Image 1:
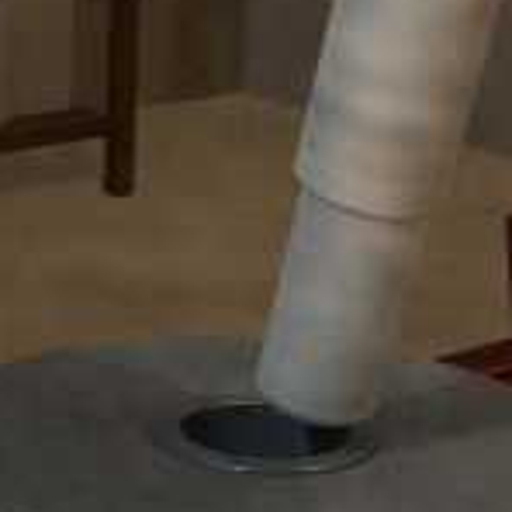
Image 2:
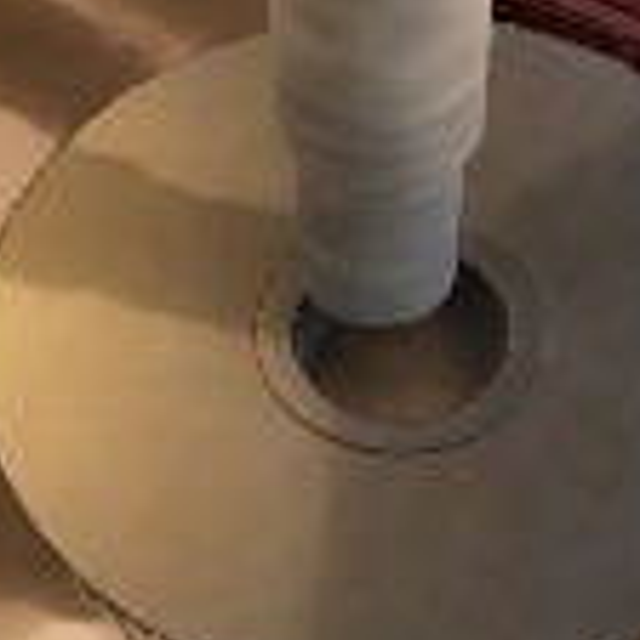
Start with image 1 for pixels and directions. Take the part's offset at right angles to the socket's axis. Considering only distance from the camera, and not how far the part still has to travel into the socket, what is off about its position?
It is too close to the camera
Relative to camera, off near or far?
Near
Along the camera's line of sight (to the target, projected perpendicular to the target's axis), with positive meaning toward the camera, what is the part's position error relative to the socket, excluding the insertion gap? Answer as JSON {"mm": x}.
{"mm": 1}
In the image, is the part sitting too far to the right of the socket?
Yes
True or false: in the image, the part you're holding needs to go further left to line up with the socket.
True
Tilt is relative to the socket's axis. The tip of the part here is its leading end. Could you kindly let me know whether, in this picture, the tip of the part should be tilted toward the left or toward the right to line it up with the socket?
The tip should be tilted toward the right.
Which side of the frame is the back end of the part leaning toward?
Right
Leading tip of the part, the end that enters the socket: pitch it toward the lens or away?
Toward the lens
